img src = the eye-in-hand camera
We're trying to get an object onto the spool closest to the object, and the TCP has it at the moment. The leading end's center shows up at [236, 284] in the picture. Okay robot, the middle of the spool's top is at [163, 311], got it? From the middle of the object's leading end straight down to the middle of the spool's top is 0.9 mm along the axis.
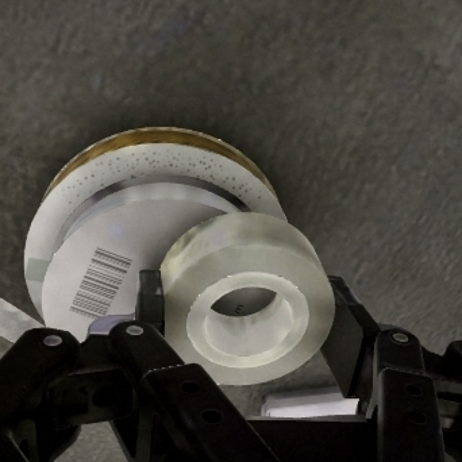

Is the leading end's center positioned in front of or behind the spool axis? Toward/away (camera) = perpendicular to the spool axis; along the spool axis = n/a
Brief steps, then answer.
Leading end at [236, 284], spool at [163, 311]
Gap along the axis ≈ 0.9 mm
Pushed straight on, it lands at [236, 283]
Its miss has a component of 18.7 px toward the viewer
Scale that way ≈ 2.45 px/mm
Offset = 18.7 / 2.45 = 7.6 mm
=> in front
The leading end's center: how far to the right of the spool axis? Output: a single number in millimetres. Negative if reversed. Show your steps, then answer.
Leading end at [236, 284], spool at [163, 311]
Gap along the axis ≈ 0.9 mm
Pushed straight on, it lands at [236, 283]
Its miss has a component of 75.6 px to the right
Scale that way ≈ 3.04 px/mm
Offset = 75.6 / 3.04 = 24.9 mm
=> 24.9
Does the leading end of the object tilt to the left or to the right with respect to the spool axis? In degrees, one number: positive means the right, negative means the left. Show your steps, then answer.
Leading end at [236, 284]
10 mm back along its center line: [240, 303]
If it were straight, that would be at [241, 303]
The difference has a component of 0.3 px to the left
At about 3.22 px/mm, that's 0.3 / 3.22 = 0.1 mm
Its tail end leans asin(0.1 / 10) = 1° that way, so its leading end points to the right
=> 1
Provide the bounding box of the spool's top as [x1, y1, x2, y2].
[41, 200, 285, 396]
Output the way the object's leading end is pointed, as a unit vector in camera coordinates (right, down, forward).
[0.03, -0.55, 0.84]
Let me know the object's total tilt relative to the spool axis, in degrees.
1°
